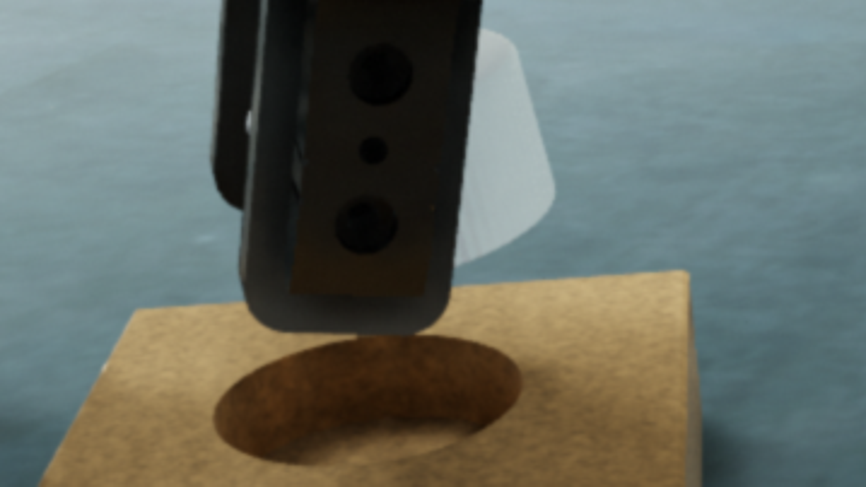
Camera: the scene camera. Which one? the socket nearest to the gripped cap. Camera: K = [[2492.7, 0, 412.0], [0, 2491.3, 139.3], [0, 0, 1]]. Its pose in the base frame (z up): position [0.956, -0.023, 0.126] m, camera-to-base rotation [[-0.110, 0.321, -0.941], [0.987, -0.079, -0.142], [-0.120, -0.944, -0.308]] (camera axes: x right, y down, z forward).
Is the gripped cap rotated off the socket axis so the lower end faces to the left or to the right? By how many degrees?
8° right
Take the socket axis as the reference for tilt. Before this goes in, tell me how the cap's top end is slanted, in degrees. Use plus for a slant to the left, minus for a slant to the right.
+8°
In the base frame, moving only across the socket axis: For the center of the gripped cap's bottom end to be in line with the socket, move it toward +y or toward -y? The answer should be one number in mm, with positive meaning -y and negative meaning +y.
8.4
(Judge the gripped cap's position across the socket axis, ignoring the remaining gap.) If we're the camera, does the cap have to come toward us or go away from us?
toward us
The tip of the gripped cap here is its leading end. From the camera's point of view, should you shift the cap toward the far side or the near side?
The near side
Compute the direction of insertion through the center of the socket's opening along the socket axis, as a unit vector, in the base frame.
[0.00, 0.00, -1.00]
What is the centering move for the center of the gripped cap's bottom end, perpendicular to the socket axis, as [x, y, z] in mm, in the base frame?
[2.6, -8.4, 0.0]
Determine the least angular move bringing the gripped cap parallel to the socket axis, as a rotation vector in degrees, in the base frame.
[-8, -2, 0]
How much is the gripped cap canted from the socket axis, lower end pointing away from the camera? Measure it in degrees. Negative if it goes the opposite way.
1
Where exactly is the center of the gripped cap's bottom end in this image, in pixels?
[421, 225]
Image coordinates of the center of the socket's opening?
[367, 396]
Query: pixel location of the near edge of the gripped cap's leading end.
[430, 276]
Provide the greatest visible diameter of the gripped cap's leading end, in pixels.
278
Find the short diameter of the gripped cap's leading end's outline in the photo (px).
98
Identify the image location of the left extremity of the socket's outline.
[212, 417]
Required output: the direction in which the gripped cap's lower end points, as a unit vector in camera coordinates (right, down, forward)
[0.26, 0.91, 0.32]
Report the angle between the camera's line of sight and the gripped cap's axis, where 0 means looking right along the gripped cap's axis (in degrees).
69
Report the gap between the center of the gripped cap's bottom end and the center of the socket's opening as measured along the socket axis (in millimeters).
19.7
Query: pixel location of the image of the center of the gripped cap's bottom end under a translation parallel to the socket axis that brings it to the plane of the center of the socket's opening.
[441, 382]
